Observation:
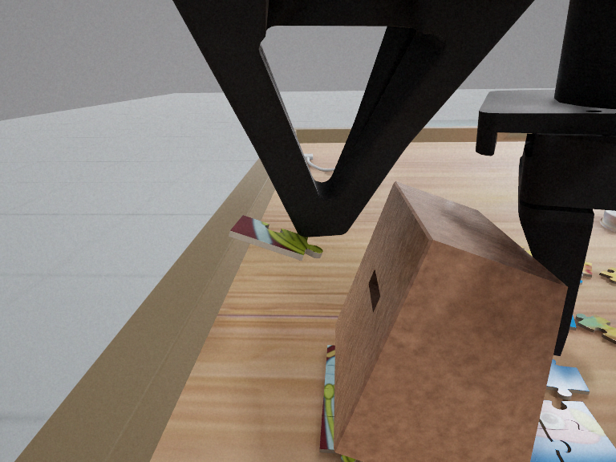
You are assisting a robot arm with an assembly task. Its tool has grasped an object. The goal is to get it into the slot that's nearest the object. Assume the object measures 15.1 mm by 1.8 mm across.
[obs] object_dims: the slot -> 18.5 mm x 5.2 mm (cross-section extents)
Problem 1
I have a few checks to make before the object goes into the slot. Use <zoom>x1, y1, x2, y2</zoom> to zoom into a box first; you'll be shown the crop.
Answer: <zoom>210, 150, 440, 380</zoom>
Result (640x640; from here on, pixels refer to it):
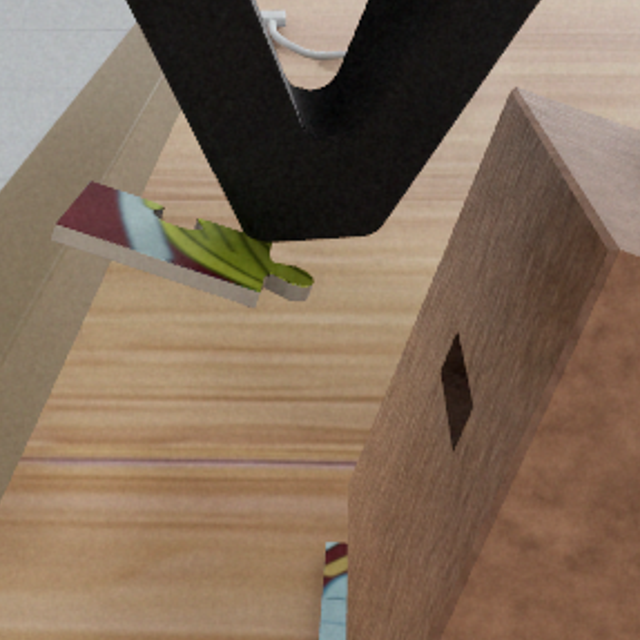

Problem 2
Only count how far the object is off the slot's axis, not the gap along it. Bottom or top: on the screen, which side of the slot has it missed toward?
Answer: top

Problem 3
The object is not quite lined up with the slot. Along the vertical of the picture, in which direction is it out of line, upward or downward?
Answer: Upward

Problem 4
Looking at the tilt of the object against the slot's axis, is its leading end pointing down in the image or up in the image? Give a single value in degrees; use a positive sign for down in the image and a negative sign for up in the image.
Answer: 0

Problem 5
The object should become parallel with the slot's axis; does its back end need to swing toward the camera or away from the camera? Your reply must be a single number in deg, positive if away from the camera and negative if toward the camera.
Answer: -1
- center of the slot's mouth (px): (455,387)
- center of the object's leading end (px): (311,289)
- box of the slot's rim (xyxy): [440, 329, 473, 453]
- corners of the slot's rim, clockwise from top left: (457,329), (473,406), (453,453), (440,371)
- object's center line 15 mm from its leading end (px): (168,241)
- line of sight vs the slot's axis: 77°
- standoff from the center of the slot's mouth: 17.1 mm
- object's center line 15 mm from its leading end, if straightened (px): (168,240)
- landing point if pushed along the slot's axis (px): (472,344)
